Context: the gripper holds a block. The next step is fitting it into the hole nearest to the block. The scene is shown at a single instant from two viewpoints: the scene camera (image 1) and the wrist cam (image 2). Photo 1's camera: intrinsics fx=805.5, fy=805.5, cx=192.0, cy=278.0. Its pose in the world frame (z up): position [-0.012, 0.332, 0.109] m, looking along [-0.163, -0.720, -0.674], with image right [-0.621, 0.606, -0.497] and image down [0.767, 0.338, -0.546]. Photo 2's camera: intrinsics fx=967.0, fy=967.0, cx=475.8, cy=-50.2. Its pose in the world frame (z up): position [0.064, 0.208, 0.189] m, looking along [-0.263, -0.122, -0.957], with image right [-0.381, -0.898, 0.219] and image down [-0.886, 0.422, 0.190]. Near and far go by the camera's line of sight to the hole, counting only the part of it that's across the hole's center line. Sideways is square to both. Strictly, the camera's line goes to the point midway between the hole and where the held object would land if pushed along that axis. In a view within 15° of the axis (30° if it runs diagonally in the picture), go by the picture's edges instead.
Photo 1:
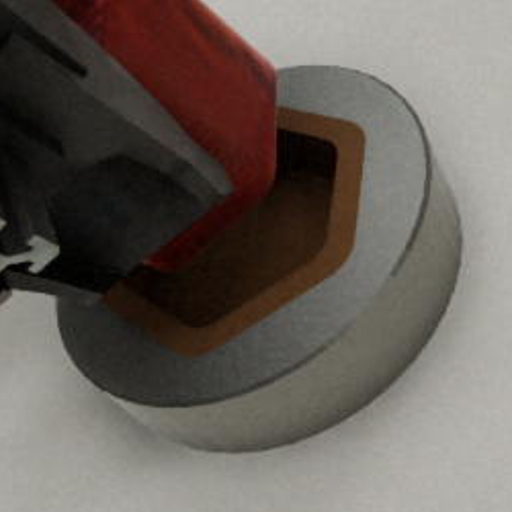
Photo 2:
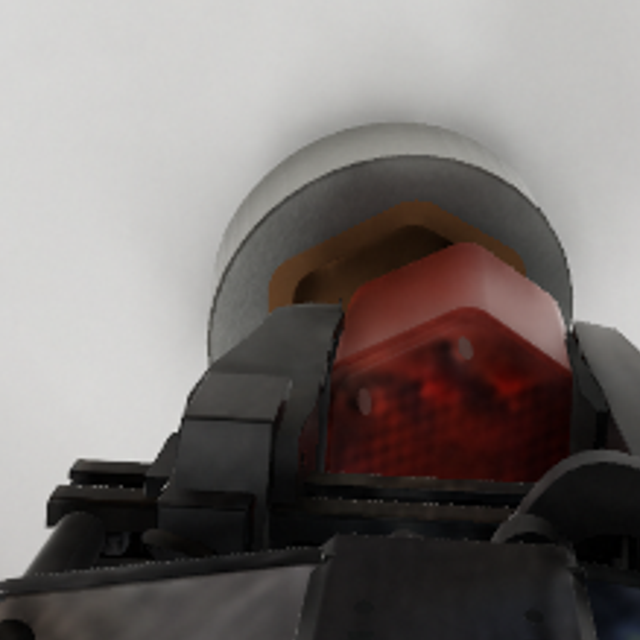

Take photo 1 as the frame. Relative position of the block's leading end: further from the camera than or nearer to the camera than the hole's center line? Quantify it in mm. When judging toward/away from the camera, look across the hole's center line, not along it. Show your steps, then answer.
Photo 1: leading end at (183, 155), hole at (222, 216)
Photo 2: leading end at (452, 353), hole at (398, 329)
Let g be the gap along the axis, d the offset away from photo 1's camera, and s the offset to the right in photo 1
s ≈ 1.2 mm
In photo 1 it looks 12.6 mm out along the axis: 0.76 g + 0.65 d = 12.6
In photo 2 it looks 8.7 mm across the axis (right is positive): 0.99 d - 0.13 s = 8.7
Solving: g = 8.9 mm, d = 8.9 mm
Answer: Further, 8.9 mm
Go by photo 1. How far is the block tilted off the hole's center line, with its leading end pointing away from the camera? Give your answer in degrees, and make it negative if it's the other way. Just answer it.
+11
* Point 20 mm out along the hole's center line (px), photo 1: (162, 140)
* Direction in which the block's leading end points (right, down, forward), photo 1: [0.60, 0.27, 0.75]
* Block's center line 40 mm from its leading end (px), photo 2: (450, 454)
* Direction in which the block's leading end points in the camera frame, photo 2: [-0.02, 0.04, 1.00]
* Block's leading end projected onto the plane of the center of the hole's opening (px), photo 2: (443, 326)
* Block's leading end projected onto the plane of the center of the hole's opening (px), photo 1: (207, 186)
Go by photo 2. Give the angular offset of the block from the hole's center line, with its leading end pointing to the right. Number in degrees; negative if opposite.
+8
